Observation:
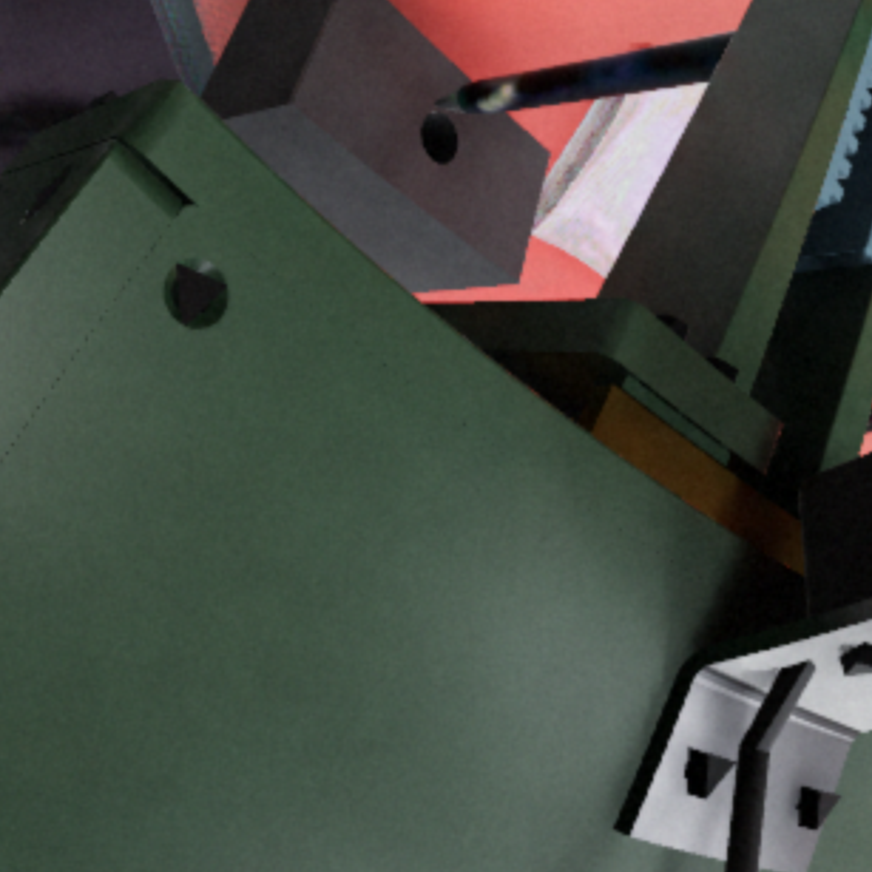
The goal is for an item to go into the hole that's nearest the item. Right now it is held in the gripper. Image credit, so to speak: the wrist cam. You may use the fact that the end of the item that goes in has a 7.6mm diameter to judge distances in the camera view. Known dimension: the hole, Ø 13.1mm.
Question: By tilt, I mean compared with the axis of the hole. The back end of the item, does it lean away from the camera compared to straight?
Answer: No
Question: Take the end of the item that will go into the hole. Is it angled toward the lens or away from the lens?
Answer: Away from the lens
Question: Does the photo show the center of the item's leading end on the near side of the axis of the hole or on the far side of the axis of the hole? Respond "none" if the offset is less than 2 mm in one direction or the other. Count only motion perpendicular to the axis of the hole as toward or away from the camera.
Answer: near side
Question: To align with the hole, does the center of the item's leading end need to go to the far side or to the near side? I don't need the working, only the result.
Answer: far side
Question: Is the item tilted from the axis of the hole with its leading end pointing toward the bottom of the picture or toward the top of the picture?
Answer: up
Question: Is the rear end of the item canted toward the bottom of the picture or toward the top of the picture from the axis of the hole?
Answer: down
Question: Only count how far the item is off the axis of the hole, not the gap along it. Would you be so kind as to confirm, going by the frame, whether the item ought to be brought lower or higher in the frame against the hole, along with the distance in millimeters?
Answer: Lower, 8.0 mm
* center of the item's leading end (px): [437, 103]
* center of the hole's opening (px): [439, 137]
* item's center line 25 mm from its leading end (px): [498, 94]
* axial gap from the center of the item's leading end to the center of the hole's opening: 4.8 mm
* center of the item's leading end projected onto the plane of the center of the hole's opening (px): [423, 107]
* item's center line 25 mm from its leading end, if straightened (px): [518, 85]
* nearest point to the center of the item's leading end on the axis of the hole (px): [454, 134]
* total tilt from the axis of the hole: 15.1 deg
